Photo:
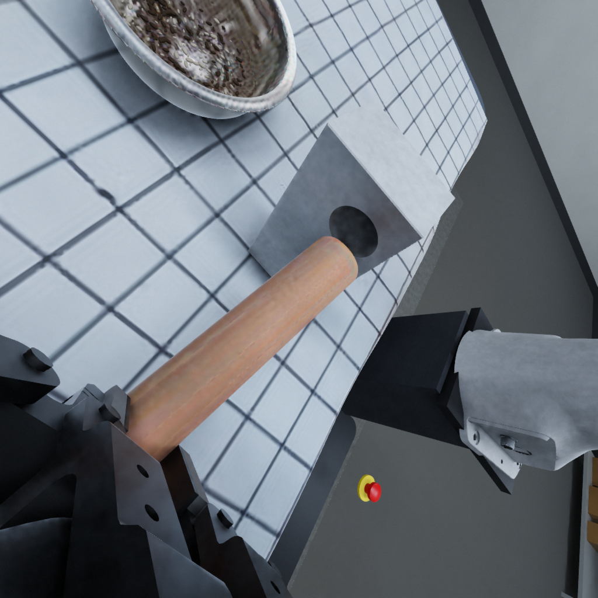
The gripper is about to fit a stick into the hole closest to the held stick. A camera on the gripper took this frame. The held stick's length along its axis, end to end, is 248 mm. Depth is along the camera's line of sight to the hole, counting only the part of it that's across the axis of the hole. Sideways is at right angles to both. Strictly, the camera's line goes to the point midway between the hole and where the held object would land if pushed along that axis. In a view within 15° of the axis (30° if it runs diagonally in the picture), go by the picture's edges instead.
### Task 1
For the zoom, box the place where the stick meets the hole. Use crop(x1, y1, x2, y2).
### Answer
crop(200, 170, 470, 440)
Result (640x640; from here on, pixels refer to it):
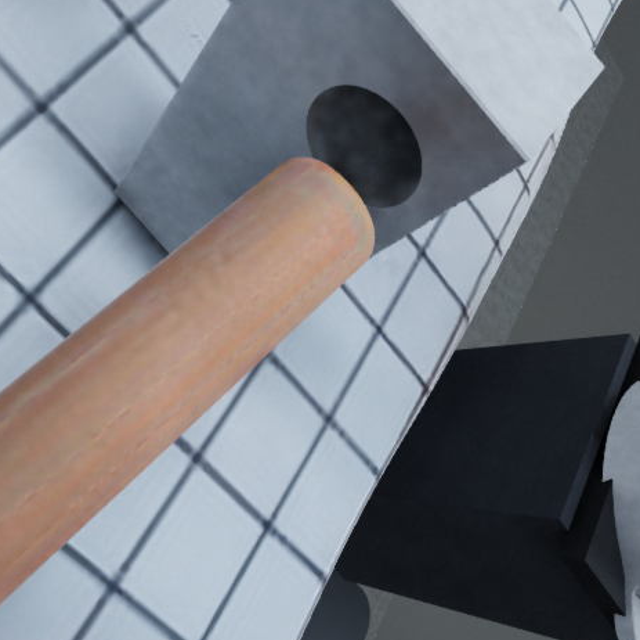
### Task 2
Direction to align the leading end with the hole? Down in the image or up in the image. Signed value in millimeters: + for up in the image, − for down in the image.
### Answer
5
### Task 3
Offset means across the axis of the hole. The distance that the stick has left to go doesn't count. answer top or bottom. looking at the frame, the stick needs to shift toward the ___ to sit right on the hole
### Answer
top
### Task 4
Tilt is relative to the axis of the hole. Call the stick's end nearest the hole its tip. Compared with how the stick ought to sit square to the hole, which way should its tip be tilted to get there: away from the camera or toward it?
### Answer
Away from the camera
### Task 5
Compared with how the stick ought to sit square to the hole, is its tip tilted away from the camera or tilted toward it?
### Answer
Toward it
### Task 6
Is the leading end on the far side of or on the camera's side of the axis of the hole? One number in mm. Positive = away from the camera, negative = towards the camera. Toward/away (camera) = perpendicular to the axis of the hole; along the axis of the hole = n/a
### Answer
2
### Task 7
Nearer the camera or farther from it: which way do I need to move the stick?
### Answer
Nearer the camera.
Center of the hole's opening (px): x=361, y=149
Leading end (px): x=332, y=204
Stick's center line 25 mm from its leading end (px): x=251, y=275
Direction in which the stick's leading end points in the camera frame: [0.71, -0.62, 0.34]
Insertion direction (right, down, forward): [0.61, -0.59, 0.52]
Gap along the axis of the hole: 15 mm
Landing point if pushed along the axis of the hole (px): x=369, y=169
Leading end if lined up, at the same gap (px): x=324, y=183
